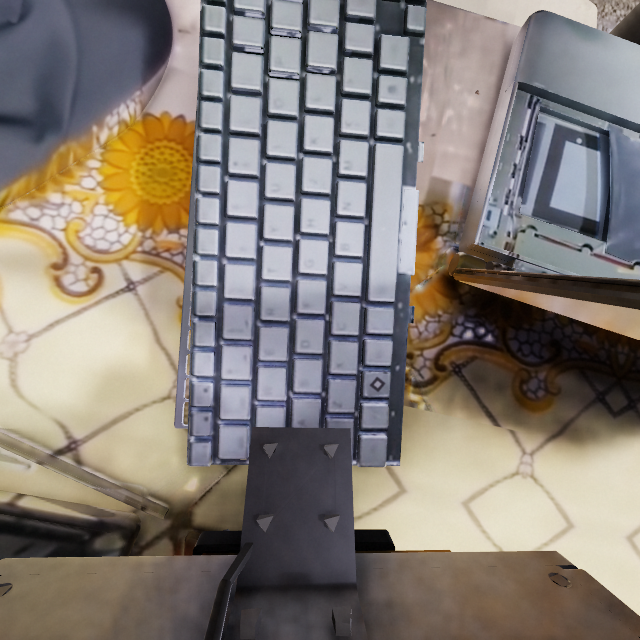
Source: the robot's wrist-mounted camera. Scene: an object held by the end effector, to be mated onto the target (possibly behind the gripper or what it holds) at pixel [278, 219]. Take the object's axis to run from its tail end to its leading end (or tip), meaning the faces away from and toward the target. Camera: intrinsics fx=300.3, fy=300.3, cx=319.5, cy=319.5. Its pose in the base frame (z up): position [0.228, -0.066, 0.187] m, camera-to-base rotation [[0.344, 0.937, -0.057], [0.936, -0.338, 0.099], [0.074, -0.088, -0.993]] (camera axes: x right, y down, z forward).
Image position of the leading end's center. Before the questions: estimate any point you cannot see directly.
[310, 206]

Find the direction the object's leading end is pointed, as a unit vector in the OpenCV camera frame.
[-0.08, -0.04, 1.00]

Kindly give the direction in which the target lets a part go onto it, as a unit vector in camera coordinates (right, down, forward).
[-0.07, 0.09, 0.99]

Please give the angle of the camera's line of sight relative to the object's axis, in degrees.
18°

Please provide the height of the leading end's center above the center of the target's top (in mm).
44.7 mm

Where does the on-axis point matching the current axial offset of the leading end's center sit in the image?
[272, 180]

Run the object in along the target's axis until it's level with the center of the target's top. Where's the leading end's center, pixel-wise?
[307, 239]

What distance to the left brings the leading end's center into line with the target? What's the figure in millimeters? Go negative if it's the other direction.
17.7

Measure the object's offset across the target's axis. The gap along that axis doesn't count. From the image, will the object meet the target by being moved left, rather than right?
Yes

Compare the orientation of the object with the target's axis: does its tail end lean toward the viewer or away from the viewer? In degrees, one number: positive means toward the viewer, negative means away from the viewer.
7

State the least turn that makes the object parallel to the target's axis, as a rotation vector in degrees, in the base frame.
[-2, -7, 0]

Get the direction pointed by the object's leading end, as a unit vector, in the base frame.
[-0.12, 0.04, -0.99]

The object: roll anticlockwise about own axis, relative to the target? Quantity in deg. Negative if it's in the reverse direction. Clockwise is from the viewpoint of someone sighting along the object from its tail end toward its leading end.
0

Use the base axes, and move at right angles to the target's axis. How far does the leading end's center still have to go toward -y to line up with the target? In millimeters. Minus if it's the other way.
12.8

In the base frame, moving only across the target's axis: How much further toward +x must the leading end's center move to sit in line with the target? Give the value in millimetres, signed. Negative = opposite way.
-18.2

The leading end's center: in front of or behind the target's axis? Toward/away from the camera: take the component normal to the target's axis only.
in front

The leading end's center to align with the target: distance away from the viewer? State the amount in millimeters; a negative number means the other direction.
13.5
